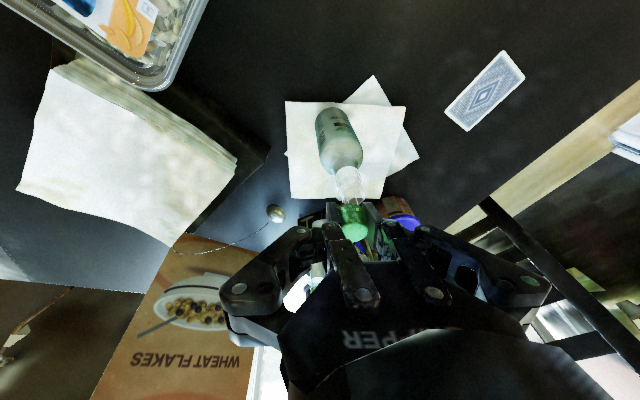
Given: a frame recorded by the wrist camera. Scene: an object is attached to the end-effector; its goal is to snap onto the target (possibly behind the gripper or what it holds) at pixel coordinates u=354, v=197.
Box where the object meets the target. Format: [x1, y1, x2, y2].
[290, 160, 390, 260]
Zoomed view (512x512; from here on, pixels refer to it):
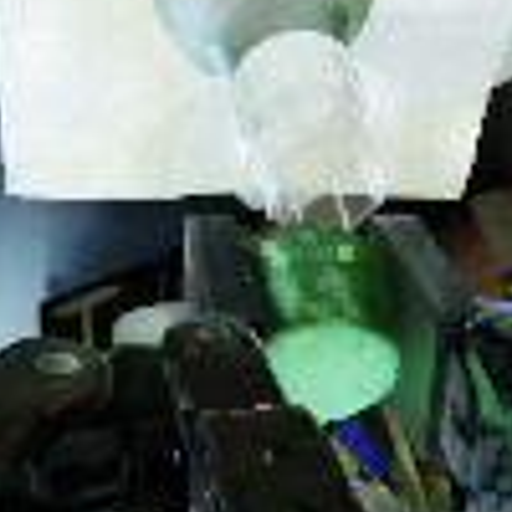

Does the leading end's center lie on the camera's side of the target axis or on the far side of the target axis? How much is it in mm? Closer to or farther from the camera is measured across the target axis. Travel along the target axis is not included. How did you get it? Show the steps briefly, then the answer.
Leading end at [298, 278], target at [328, 192]
Gap along the axis ≈ 15.1 mm
Pushed straight on, it lands at [282, 213]
Its miss has a component of 8.7 px away from the camera
Scale that way ≈ 4.27 px/mm
Offset = 8.7 / 4.27 = 2.0 mm
Answer: 2.0 mm to the far side
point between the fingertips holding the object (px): [297, 269]
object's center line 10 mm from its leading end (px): [309, 325]
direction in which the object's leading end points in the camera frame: [-0.06, -0.66, 0.75]
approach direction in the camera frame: [-0.08, -0.67, 0.74]
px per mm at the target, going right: 6.0
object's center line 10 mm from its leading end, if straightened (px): [310, 325]
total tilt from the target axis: 1 deg
